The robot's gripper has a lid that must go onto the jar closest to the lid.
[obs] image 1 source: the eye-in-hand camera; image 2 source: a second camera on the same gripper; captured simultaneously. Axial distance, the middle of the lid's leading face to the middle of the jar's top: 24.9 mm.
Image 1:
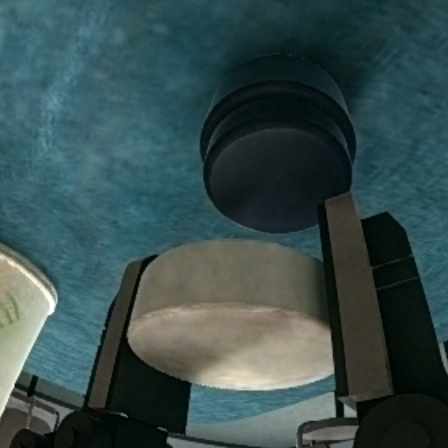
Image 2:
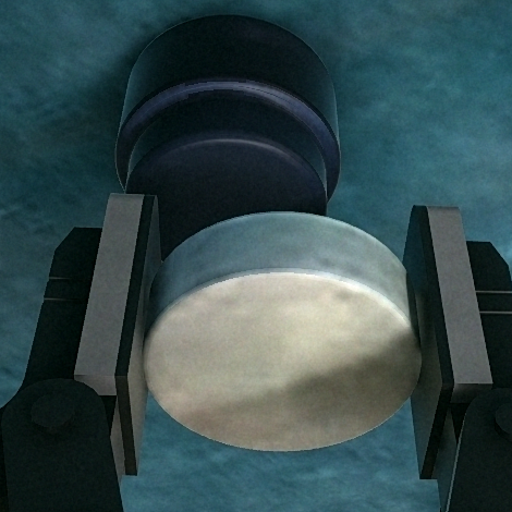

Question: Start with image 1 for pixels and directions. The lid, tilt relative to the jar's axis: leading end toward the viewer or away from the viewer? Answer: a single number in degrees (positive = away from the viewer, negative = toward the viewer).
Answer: -1

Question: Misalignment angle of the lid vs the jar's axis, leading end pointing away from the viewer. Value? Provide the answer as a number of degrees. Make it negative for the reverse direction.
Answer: -1

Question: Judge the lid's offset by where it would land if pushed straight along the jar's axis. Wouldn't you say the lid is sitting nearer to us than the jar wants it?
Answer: No

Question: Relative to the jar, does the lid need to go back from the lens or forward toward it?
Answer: Forward toward the lens, 8.4 mm.

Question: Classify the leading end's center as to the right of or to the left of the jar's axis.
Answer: Left

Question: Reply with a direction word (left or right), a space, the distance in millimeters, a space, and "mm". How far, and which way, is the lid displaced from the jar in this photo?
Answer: left 6.3 mm

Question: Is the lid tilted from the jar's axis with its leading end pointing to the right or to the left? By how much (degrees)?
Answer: 1° left
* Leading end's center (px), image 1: x=242, y=302
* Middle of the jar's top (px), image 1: x=277, y=187
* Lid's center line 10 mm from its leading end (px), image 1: x=239, y=348
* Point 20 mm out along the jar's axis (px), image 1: x=277, y=258
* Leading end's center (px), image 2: x=283, y=308
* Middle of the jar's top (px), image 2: x=226, y=215
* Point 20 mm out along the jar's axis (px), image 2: x=221, y=302
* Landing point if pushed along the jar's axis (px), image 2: x=283, y=198
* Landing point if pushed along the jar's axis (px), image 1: x=249, y=212

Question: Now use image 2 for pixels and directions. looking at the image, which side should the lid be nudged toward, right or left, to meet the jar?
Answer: left

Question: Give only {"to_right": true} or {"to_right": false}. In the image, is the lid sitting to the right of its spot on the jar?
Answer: {"to_right": true}
